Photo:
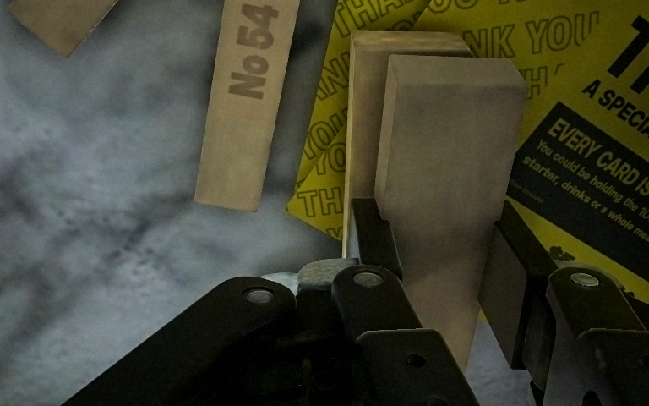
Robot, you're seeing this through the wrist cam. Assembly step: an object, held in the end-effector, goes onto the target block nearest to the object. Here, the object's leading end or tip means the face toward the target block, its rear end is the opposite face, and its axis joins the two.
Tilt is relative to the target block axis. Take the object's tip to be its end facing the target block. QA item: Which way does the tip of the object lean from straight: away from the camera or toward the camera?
The tip leans 4.2° toward the camera.
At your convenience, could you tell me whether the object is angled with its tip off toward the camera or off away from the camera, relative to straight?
Toward
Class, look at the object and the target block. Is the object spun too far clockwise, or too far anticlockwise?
clockwise
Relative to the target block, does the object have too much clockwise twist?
Yes.
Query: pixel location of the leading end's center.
[425, 210]
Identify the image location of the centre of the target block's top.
[401, 203]
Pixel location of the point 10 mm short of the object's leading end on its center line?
[433, 235]
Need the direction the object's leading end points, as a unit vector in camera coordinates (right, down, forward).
[-0.04, -0.54, 0.84]
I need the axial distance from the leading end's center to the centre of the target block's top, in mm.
5.9
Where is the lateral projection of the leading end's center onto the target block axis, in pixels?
[404, 216]
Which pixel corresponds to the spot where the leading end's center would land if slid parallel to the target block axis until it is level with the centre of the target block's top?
[422, 198]
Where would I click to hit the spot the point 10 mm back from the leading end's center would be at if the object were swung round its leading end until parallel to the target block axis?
[433, 232]
